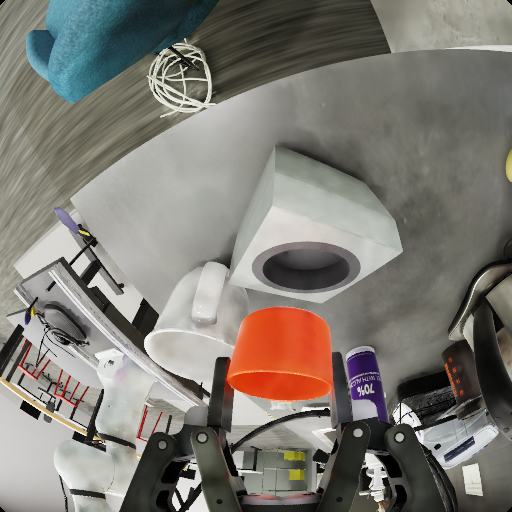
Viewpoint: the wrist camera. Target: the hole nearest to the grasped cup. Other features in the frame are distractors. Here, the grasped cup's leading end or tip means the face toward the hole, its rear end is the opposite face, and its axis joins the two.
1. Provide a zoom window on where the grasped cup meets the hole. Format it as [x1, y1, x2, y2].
[130, 160, 400, 430]
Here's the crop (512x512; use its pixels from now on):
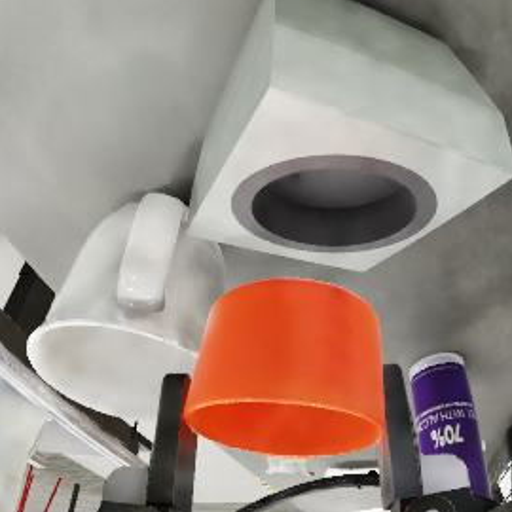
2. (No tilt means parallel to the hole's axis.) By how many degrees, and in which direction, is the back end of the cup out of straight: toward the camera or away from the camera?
16°, toward the camera
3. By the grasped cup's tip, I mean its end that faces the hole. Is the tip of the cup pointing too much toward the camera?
No
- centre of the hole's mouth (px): (334, 213)
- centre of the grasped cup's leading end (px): (294, 321)
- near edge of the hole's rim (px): (337, 167)
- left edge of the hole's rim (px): (251, 211)
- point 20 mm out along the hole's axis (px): (333, 269)
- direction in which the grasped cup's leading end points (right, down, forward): [0.14, -0.69, 0.71]
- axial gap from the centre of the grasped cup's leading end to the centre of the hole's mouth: 38.4 mm
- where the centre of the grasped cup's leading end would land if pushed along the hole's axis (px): (300, 208)
